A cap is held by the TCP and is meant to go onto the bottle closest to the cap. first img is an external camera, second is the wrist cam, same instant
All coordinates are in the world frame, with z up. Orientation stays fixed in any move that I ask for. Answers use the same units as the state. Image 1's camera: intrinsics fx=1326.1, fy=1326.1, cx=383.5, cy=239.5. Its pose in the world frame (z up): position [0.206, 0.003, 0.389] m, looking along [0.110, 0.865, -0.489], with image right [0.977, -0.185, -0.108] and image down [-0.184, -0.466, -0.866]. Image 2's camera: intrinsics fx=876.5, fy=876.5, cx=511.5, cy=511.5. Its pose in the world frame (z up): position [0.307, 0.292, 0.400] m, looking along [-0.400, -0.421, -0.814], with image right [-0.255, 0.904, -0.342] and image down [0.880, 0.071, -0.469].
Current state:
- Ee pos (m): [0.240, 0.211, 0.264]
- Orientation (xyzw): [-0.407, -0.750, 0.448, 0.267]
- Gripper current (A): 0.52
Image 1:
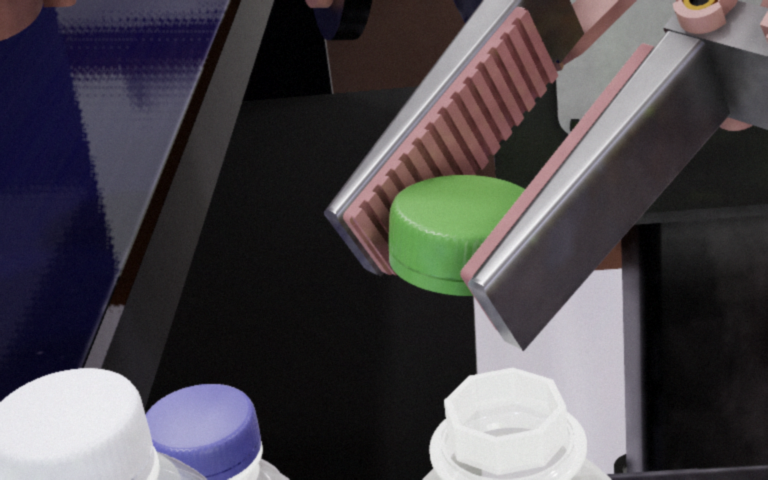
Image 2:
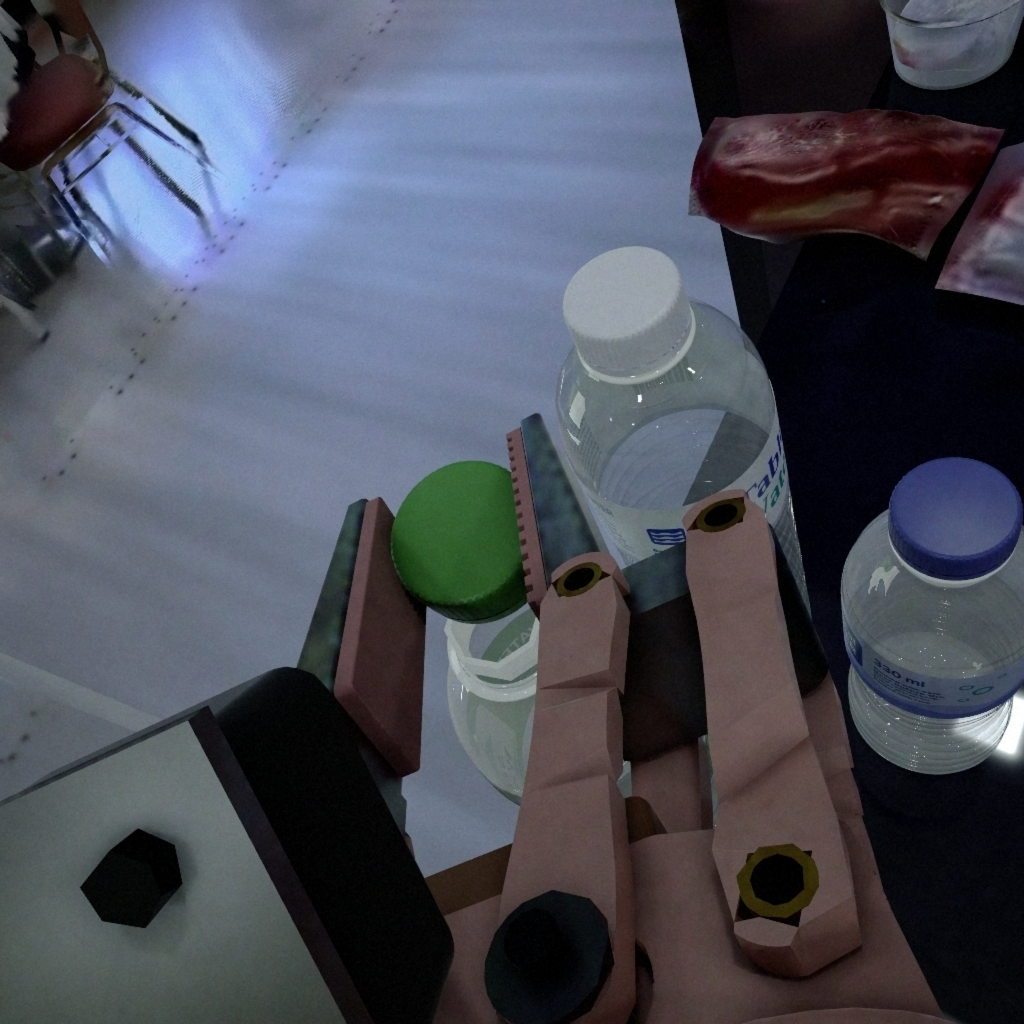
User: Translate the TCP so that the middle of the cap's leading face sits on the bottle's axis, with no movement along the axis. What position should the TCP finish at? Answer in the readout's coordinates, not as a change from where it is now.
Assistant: [0.243, 0.203, 0.264]

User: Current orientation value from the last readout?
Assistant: [-0.407, -0.750, 0.448, 0.267]
